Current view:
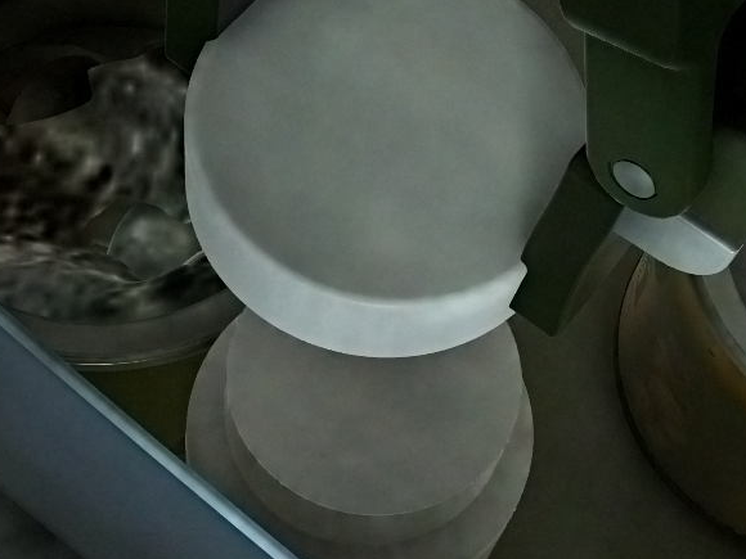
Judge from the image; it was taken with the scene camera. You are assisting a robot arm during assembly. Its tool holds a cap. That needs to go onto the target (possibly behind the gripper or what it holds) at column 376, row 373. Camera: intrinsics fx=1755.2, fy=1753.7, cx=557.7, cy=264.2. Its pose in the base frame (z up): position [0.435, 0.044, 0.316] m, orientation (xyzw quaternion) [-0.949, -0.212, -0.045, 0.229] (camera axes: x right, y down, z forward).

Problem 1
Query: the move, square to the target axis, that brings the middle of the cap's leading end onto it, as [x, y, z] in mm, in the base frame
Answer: [7.2, -9.1, 0.0]
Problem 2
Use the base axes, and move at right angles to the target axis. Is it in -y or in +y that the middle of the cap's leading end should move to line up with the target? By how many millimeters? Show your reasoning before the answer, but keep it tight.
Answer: Move right ≈ 4.8 mm, along [0.97, 0.24, 0.00]
Move away from the camera ≈ -10.6 mm, along [-0.24, 0.97, 0.00]
y: 4.8 × 0.24 + -10.6 × 0.97 = -9.1 mm
So: -y, 9.1 mm
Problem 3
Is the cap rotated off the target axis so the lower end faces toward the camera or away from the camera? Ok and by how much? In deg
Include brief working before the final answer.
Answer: If it were straight, the cap would be seen about 28° from end-on
It's seen about 27° from end-on
Its rear end leans 28 - 27 = 1° toward the camera, so its lower end points away from the camera
So: away, 1°
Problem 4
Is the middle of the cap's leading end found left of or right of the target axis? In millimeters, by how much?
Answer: left, 4.8 mm
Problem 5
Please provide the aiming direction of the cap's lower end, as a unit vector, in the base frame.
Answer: [0.00, 0.01, -1.00]
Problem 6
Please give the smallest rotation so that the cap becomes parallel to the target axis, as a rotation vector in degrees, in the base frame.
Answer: [-1, 0, 0]
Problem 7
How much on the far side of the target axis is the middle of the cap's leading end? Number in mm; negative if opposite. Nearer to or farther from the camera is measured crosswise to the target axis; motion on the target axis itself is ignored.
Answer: 10.6
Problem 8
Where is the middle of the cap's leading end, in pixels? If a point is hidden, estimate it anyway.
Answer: (381, 180)
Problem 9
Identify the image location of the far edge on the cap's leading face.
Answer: (418, 20)
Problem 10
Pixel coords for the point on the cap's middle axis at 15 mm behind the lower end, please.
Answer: (393, 121)
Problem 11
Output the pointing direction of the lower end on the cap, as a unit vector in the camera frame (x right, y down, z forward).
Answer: [-0.18, 0.40, 0.90]
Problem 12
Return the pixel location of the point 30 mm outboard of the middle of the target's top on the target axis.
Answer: (398, 285)
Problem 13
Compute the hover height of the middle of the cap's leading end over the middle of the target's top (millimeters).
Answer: 36.1 mm
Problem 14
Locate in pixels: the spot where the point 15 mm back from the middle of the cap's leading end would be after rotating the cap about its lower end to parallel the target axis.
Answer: (393, 120)
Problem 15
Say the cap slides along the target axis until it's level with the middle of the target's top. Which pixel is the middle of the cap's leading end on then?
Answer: (358, 297)
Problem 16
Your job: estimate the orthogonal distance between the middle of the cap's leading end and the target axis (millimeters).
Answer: 11.6 mm
